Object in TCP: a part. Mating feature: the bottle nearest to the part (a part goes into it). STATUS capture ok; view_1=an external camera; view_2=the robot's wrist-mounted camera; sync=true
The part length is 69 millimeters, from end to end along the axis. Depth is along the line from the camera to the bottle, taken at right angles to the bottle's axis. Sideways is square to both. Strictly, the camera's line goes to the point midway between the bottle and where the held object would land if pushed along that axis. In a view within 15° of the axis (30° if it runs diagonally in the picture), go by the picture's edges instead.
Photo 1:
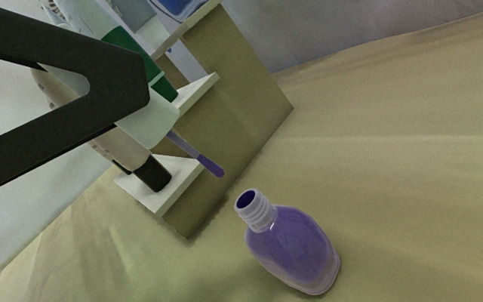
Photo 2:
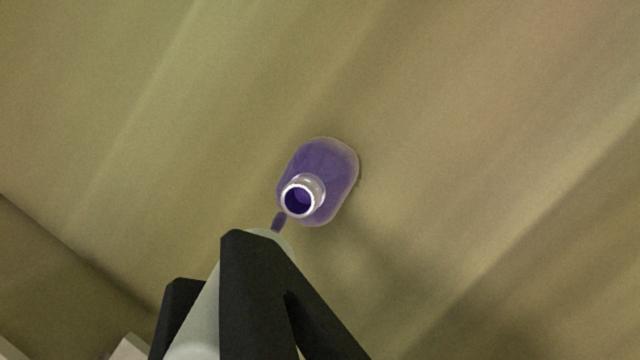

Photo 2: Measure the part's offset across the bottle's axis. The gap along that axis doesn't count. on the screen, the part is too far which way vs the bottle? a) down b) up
a
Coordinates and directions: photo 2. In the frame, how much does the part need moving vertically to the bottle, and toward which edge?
1.2 mm, toward the top edge
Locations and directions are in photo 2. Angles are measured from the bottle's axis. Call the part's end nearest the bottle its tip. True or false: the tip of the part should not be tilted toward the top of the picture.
True
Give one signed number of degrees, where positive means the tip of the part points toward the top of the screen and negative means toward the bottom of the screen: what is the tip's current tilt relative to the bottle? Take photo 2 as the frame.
6
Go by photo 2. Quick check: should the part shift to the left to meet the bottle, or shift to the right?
It should shift to the right.
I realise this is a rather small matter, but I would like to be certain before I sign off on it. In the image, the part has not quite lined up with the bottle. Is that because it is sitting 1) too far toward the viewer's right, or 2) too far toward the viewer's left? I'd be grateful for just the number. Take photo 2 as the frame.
2
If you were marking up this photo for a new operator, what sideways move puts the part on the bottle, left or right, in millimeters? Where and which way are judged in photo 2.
Right, 1.3 mm
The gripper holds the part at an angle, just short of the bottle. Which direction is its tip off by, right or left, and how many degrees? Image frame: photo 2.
Left, 5 degrees
